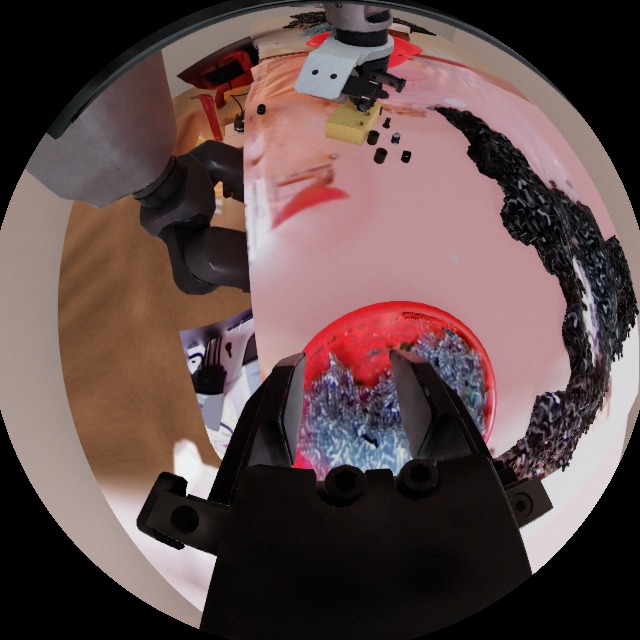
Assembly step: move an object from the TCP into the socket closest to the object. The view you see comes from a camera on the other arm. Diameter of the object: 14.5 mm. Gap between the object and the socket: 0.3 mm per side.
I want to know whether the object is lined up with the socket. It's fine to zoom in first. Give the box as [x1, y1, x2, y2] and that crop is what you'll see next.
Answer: [310, 50, 410, 150]
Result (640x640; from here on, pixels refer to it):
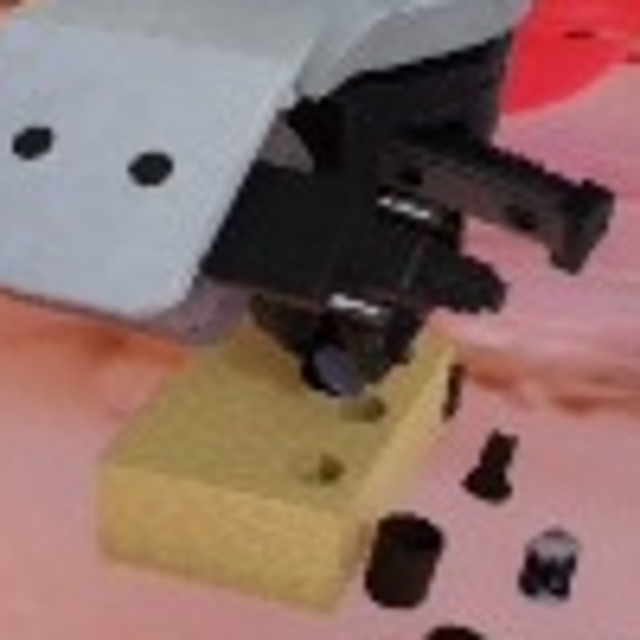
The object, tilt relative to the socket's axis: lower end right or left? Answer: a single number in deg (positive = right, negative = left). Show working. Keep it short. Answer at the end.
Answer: Lower end at (330, 389)
10 mm back along its center line: (340, 353)
If it were straight, that would be at (333, 354)
The difference has a component of 7.0 px right
At about 4.77 px/mm, that's 7.0 / 4.77 = 1.5 mm
Its upper end leans asin(1.5 / 10) = 9° that way, so its lower end points left
So: -9
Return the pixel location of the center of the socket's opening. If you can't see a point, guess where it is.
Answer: (352, 406)
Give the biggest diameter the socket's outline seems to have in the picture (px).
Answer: 69
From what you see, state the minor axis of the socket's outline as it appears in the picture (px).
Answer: 31
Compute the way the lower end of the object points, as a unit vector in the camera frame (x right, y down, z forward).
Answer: [-0.11, 0.19, 0.98]
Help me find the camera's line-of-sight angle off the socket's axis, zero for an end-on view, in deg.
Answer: 58
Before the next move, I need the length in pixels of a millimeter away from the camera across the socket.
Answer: 2.1
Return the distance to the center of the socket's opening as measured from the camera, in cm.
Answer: 37.0 cm
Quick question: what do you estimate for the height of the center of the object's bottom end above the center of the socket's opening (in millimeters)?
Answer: 6.4
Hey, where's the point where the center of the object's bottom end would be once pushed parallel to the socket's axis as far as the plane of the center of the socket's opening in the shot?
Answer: (328, 411)
